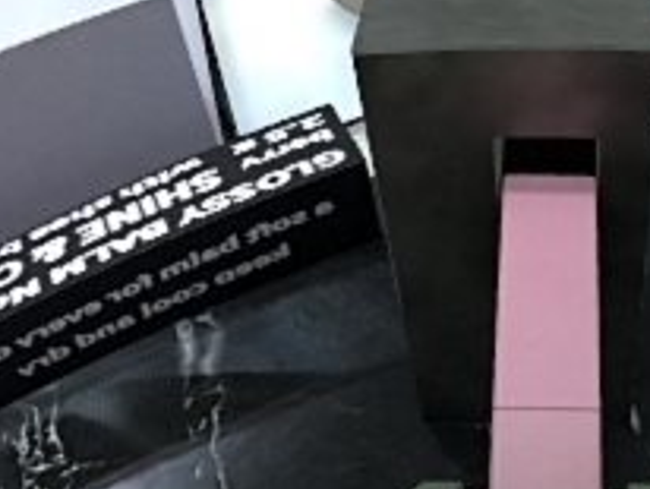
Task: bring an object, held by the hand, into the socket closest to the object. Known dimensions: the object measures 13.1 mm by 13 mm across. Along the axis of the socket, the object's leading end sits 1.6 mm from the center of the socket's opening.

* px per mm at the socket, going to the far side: 4.9
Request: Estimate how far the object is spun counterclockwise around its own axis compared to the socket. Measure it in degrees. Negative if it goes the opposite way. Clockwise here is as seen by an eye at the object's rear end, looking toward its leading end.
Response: -1
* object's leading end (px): (549, 204)
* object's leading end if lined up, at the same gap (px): (546, 181)
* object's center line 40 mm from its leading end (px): (546, 420)
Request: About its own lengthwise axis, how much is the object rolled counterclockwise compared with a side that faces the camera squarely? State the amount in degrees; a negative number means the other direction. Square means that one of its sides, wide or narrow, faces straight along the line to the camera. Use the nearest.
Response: 0
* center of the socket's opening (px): (546, 174)
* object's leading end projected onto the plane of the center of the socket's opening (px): (549, 197)
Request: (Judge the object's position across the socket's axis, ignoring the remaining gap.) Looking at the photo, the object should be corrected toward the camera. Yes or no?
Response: Yes
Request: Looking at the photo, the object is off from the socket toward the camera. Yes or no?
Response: No
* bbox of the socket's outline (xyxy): [492, 137, 599, 210]
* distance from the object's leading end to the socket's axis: 4.8 mm
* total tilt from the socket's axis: 1°
